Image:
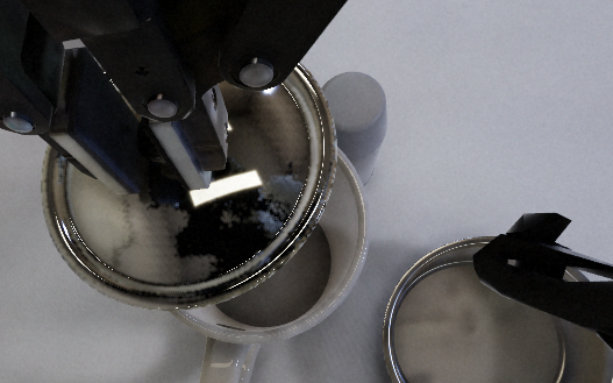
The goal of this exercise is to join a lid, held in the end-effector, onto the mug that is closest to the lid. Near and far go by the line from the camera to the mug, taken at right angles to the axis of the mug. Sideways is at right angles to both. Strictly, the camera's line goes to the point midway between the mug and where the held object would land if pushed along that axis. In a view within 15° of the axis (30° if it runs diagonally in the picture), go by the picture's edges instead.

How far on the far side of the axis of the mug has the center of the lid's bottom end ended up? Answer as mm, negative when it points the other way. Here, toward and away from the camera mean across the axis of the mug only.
+25

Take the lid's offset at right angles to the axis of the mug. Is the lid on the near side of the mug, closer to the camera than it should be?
No

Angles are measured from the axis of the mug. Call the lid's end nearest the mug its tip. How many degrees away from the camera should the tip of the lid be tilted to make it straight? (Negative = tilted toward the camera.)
6°
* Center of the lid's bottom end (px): [181, 160]
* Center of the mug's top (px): [247, 222]
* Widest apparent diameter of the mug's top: 238 px
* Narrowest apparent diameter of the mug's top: 228 px
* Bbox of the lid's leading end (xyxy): [64, 48, 315, 290]
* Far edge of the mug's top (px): [193, 128]
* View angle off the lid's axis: 32 degrees
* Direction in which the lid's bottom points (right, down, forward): [0.22, 0.25, 0.94]
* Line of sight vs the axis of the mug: 14 degrees

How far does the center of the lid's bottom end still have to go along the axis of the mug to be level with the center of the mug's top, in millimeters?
Hard to tell from nearly end-on: about 13 to 29 mm. A side view would help.
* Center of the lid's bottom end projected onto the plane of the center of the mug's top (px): [191, 175]
